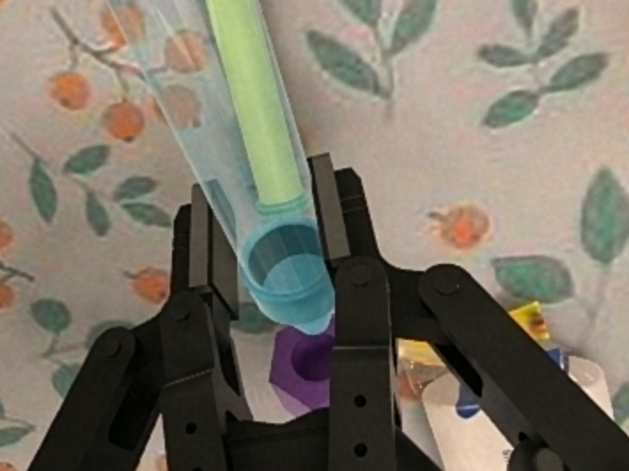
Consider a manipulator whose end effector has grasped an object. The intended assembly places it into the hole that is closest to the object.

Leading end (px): x=314, y=322
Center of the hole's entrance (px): x=316, y=356
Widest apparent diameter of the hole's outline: 53 px
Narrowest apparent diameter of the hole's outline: 48 px
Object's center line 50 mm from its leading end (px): x=281, y=241
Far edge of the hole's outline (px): x=308, y=334
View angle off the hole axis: 29°
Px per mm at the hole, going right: 2.4
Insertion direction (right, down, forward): [0.25, 0.66, 0.71]
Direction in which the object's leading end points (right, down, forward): [0.26, 0.65, 0.71]
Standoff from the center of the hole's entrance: 32 mm
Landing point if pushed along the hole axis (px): x=329, y=361
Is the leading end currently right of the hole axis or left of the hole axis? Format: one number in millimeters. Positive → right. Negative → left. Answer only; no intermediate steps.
4
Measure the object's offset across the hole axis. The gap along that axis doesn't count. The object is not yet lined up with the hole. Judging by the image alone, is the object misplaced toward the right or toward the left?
Toward the right
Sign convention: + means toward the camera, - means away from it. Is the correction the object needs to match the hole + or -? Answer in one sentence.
The correction is -.
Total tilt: 1°
